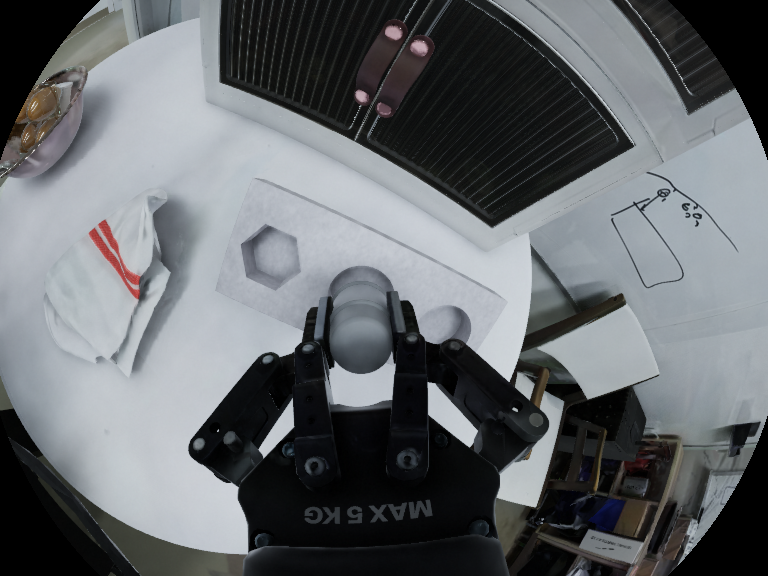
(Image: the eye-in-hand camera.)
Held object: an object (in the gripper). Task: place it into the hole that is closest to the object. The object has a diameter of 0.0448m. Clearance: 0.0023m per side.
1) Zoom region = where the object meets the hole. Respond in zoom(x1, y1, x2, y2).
zoom(280, 200, 490, 410)
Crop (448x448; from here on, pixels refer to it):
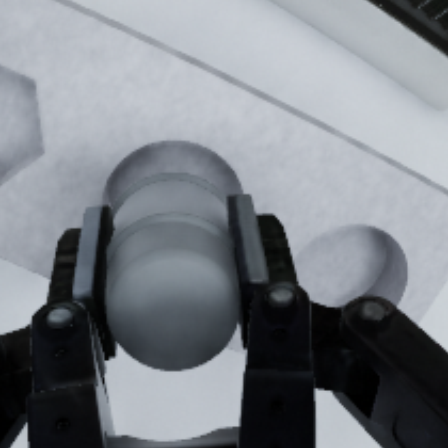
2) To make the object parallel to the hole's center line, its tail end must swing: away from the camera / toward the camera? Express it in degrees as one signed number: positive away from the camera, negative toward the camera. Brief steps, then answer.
Leading end at [172, 239]
50 mm back along its center line: [174, 283]
If it were straight, that would be at [177, 319]
The difference has a component of 34.1 px toward the camera
At about 3.46 px/mm, that's 34.1 / 3.46 = 9.9 mm
Its tail end leans asin(9.9 / 50) = 11° that way, so its leading end points away from the camera
Answer: 11
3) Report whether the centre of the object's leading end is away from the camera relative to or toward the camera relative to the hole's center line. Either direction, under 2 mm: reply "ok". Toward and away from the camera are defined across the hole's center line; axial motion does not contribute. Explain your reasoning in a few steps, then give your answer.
Leading end at [172, 239], hole at [173, 210]
Gap along the axis ≈ 11.2 mm
Pushed straight in, it lands at [172, 225]
Its miss has a component of 15.5 px away from the camera
Scale that way ≈ 2.7 px/mm
Offset = 15.5 / 2.7 = 5.7 mm
Answer: Away
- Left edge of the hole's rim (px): [101, 214]
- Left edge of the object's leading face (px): [105, 242]
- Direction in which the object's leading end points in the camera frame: [-0.09, -0.13, 0.99]
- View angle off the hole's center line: 21 degrees
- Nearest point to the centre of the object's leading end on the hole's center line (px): [174, 222]
